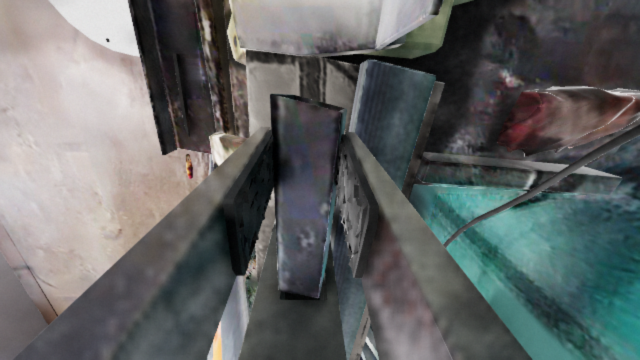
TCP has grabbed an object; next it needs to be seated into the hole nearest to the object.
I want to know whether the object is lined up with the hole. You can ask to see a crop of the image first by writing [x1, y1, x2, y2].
[170, 50, 440, 320]
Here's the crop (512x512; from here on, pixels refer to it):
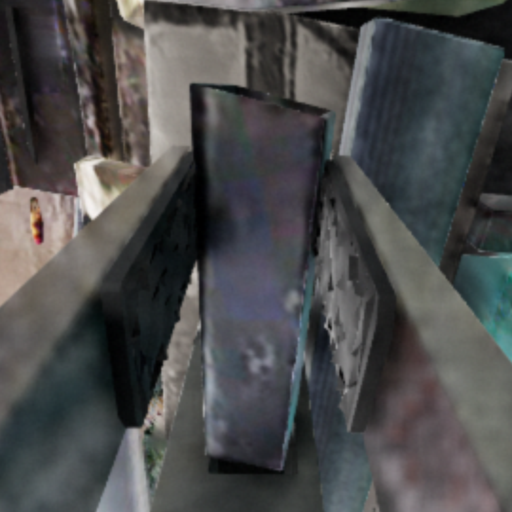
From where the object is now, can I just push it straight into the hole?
No. Turn the object 13° counterclockwise, as seen from its rear end. Then push it straight in.
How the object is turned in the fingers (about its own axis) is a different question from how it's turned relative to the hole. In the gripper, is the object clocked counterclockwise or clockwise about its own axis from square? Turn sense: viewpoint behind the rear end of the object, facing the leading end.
clockwise
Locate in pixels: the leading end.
[255, 427]
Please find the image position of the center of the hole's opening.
[254, 432]
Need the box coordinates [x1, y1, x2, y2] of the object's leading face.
[204, 389, 297, 474]
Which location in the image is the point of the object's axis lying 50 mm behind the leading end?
[263, 275]
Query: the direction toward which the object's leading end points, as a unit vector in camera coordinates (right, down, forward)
[-0.07, 0.93, 0.37]
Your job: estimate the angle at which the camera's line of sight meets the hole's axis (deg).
42°
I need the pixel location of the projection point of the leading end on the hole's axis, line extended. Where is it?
[254, 427]
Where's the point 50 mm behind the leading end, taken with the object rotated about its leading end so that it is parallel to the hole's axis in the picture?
[264, 277]
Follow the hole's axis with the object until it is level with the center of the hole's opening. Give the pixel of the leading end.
[255, 431]
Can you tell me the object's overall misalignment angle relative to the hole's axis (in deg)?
1°
